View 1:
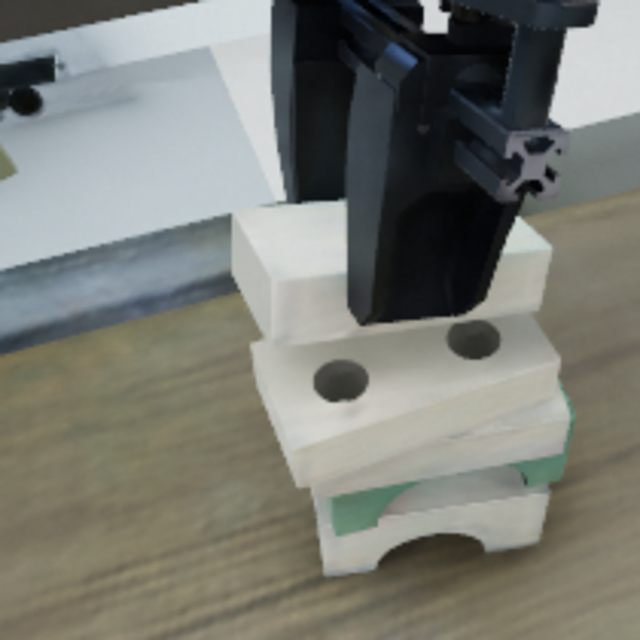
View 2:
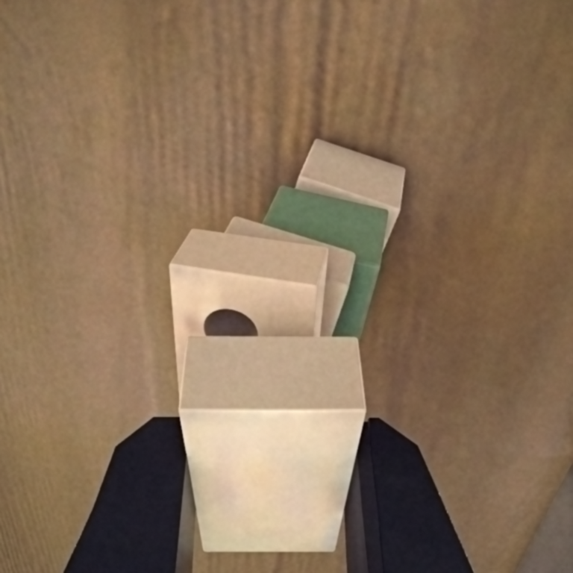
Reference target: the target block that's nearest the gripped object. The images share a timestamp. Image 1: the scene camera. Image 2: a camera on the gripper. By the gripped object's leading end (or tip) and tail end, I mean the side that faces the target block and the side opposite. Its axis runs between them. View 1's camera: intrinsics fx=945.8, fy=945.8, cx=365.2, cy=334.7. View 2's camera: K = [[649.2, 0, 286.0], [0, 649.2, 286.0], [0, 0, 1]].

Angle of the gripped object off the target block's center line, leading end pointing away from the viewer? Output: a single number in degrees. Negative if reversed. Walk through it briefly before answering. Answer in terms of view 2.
Leading end at x=270, y=424
10 mm back along its center line: x=270, y=469
If it were straight, that would be at x=259, y=462
The difference has a component of 5.1 px away from the viewer
At about 3.33 px/mm, that's 5.1 / 3.33 = 1.5 mm
Its tail end leans asin(1.5 / 10) = 9° that way, so its leading end points toward the viewer
So: -9
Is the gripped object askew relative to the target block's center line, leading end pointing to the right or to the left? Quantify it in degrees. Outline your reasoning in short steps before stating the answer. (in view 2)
Leading end at x=270, y=424
10 mm back along its center line: x=270, y=469
If it were straight, that would be at x=259, y=462
The difference has a component of 13.5 px to the right
At about 5.19 px/mm, that's 13.5 / 5.19 = 2.6 mm
Its tail end leans asin(2.6 / 10) = 15° that way, so its leading end points to the left
So: left, 15°
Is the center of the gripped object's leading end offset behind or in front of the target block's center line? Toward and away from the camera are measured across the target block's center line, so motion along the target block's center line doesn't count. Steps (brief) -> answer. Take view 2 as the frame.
View 2: leading end at x=270, y=424, target block at x=241, y=387
View 1: leading end at x=385, y=293, target block at x=404, y=351
Let g be the gap along the axis, d the offset away from view 2's camera, and s the offset to the right in view 2
s ≈ 8.3 mm
In view 2 it looks 5.0 mm out along the axis: 0.72 g + 0.69 d - 0.03 s = 5.0
In view 1 it looks -3.8 mm across the axis (right is positive): 0.98 d - 0.18 s = -3.8
Solving: g = 9.5 mm, d = -2.4 mm
So: in front
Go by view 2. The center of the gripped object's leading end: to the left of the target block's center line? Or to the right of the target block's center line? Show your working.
Leading end at x=270, y=424, target block at x=241, y=387
Gap along the axis ≈ 9.5 mm
Pushed straight on, it lands at x=280, y=392
Its miss has a component of 38.4 px to the right
Scale that way ≈ 4.61 px/mm
Offset = 38.4 / 4.61 = 8.3 mm
So: right
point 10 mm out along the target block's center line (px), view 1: x=404, y=319
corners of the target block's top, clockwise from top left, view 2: x=166, y=262, x=319, y=285, x=301, y=487, x=182, y=464
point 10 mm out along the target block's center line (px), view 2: x=228, y=420
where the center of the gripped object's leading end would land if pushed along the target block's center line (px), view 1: x=386, y=323
